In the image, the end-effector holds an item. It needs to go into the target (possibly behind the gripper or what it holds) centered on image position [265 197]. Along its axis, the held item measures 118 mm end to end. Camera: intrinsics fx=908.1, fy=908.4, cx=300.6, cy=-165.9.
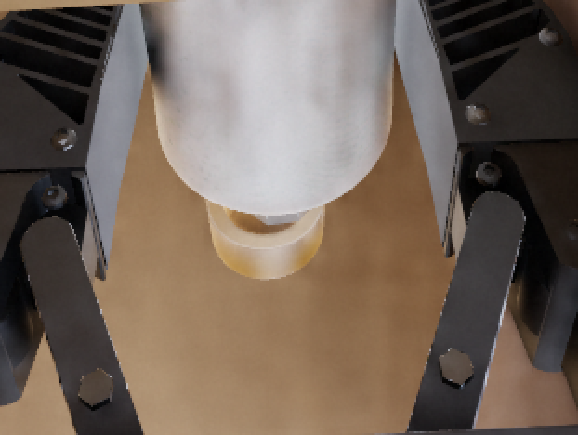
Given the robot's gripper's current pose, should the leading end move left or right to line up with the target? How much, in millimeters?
3 mm left

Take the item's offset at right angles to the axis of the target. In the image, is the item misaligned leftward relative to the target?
No

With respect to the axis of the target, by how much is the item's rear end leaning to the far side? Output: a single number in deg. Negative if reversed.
0
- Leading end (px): [279, 191]
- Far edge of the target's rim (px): [263, 163]
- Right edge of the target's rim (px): [308, 193]
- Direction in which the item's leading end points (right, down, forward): [0.02, 0.87, 0.50]
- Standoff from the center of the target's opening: 1 mm
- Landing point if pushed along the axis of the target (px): [279, 195]
